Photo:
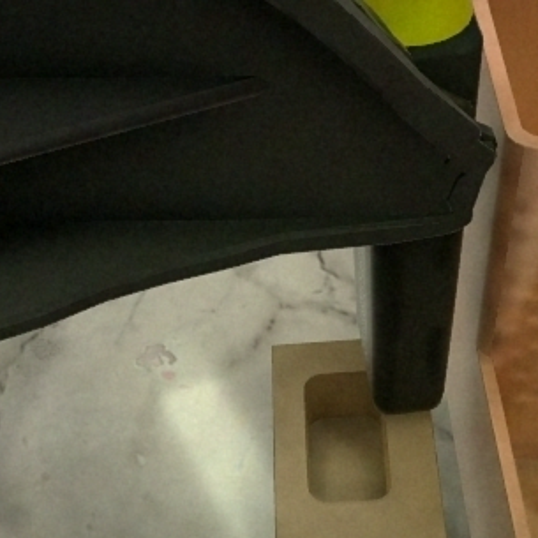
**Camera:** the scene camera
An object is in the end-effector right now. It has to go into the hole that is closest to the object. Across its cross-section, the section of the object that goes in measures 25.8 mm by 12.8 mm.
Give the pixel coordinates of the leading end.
(398, 364)

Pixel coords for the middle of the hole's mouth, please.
(345, 434)

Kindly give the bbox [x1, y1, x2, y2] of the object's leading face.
[355, 310, 444, 422]

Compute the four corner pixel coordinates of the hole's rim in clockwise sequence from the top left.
(302, 374), (380, 369), (393, 499), (307, 503)

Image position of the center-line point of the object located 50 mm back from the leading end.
(404, 147)

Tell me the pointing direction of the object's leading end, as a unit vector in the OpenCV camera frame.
[0.16, 0.56, 0.81]

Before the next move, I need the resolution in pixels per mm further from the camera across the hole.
4.7

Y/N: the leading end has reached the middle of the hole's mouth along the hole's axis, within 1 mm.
yes

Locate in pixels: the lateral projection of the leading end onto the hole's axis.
(345, 432)

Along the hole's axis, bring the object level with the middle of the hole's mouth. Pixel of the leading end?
(398, 365)

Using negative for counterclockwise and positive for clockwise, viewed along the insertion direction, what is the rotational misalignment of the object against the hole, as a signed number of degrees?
-4.7°

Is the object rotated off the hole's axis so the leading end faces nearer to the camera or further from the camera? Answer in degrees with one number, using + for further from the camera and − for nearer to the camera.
-0.7

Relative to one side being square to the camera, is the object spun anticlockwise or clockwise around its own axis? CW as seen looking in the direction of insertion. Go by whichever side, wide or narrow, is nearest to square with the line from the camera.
anticlockwise

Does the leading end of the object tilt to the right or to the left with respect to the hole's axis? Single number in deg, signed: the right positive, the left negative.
+0.5

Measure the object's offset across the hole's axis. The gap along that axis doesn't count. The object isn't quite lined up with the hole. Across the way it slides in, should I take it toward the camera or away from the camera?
toward
